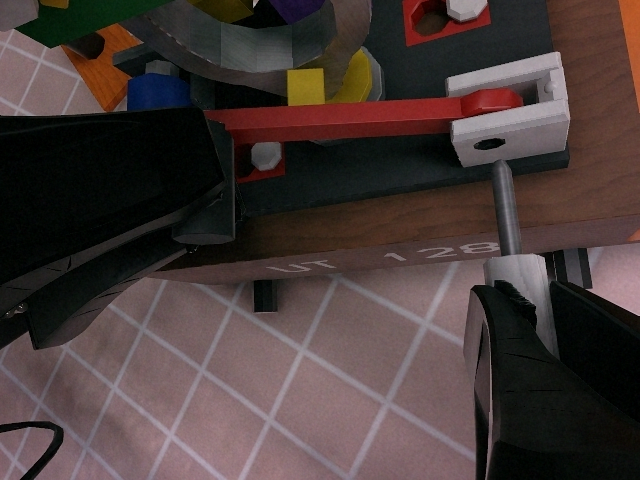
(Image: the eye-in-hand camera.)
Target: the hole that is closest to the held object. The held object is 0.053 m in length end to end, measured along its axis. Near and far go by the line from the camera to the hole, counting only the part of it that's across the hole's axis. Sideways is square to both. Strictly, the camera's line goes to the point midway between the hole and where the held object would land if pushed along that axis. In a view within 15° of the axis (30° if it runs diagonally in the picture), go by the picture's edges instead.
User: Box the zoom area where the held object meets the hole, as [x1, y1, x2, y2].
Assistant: [360, 100, 550, 290]
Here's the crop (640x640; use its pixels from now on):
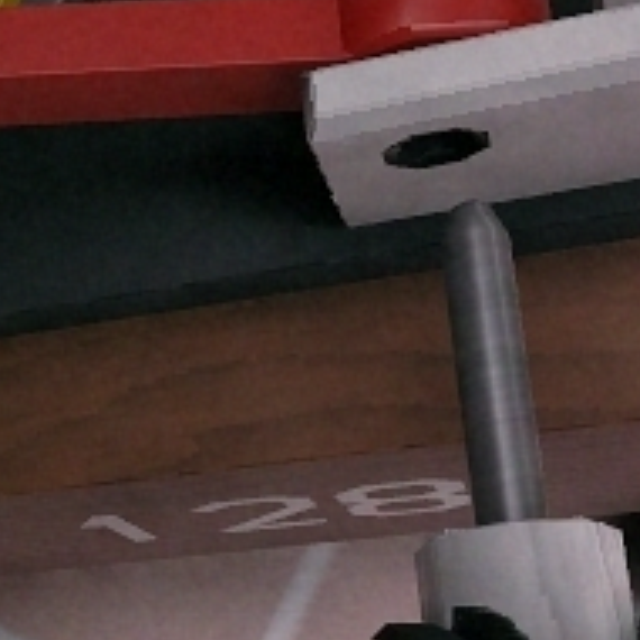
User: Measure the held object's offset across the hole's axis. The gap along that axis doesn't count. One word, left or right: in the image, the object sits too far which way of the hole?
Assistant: right
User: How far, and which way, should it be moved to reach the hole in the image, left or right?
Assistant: 2 mm left
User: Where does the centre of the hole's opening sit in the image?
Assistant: [435, 148]
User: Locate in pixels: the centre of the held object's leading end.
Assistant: [469, 205]
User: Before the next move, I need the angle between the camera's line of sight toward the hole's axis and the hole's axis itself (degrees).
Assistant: 70 degrees
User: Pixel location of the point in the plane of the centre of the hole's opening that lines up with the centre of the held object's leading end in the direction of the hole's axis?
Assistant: [460, 131]
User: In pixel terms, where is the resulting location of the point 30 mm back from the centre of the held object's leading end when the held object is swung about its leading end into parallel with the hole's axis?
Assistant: [517, 596]
